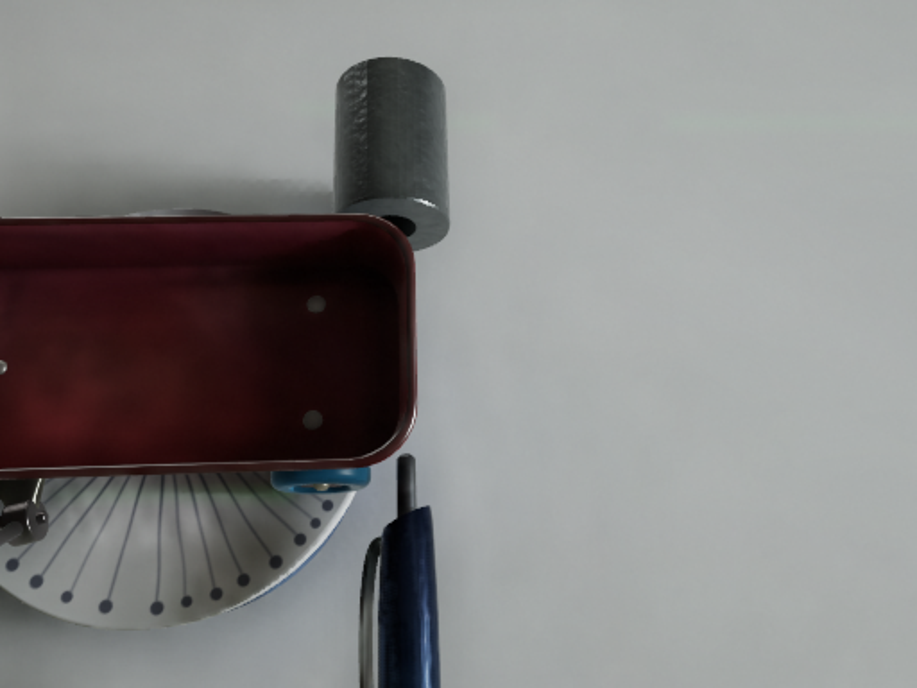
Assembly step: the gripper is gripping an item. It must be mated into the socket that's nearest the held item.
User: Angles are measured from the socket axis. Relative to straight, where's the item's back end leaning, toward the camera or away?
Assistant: It's leaning toward the camera.
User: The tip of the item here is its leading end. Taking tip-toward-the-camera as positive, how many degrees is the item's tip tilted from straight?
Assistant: -8 degrees
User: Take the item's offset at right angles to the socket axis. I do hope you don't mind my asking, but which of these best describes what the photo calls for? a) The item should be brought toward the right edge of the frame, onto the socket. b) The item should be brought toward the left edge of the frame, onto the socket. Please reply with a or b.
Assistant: b
